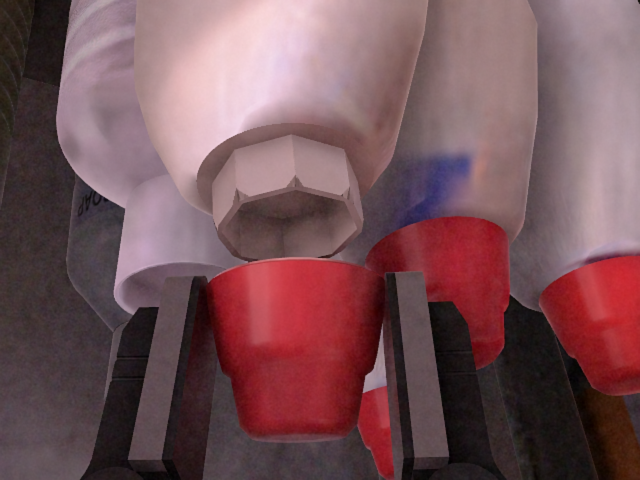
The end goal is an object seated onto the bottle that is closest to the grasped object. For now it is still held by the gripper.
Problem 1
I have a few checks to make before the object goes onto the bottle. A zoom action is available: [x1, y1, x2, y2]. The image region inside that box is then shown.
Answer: [80, 90, 470, 480]
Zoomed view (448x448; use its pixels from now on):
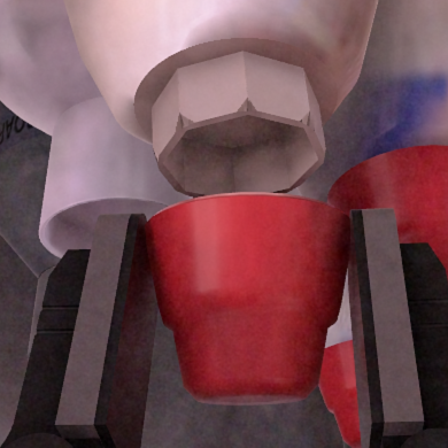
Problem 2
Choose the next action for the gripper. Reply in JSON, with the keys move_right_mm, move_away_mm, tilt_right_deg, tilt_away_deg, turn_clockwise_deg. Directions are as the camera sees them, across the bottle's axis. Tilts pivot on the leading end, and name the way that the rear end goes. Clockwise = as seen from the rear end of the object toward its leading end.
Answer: {"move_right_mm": -0.2, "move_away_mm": -7.7, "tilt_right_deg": 4, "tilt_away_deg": -10, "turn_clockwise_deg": 0}
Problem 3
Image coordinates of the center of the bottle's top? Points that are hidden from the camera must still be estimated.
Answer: (242, 160)
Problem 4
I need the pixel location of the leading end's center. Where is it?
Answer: (249, 226)
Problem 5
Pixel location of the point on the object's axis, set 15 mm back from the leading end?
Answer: (250, 315)
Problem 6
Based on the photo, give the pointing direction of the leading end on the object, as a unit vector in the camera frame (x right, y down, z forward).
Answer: [-0.02, -0.93, 0.37]
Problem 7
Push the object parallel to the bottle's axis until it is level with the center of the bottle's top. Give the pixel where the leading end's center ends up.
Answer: (245, 184)
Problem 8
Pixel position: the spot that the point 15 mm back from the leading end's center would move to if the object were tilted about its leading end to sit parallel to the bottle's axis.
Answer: (256, 309)
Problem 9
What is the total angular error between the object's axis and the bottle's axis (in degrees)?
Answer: 11
